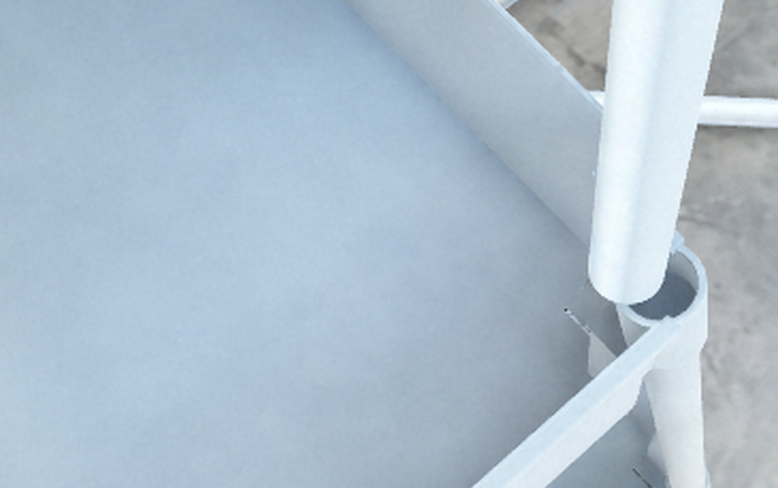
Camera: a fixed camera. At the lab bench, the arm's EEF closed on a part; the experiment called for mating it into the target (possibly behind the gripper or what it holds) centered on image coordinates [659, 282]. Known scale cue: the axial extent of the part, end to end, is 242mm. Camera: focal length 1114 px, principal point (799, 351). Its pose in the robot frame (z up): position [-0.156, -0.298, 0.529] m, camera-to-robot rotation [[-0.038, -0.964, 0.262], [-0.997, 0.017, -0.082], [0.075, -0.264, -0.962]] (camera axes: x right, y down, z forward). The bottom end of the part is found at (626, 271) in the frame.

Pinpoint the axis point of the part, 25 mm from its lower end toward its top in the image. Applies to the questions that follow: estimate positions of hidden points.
(637, 198)

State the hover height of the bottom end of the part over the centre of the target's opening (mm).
4

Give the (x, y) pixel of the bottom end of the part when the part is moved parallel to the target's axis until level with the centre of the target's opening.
(627, 278)

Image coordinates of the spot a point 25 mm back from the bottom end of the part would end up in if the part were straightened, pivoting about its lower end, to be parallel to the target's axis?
(615, 222)

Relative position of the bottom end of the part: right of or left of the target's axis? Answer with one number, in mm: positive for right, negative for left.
-6

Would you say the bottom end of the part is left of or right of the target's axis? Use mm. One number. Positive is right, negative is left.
-6

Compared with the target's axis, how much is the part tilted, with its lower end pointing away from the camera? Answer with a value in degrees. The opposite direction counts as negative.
-9

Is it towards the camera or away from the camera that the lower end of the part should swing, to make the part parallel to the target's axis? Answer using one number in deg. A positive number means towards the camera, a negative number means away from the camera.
-9

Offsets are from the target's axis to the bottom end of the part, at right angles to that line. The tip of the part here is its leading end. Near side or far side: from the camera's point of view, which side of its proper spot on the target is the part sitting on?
Far side

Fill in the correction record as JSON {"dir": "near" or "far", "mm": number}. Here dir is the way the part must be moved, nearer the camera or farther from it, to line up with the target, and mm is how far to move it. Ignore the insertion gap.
{"dir": "near", "mm": 2}

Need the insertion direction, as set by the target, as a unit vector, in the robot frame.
[0.00, 0.00, -1.00]

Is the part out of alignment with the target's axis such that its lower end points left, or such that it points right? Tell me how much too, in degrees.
10° left

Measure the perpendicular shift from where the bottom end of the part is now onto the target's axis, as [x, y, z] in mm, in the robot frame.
[-1.0, -6.0, 0.0]
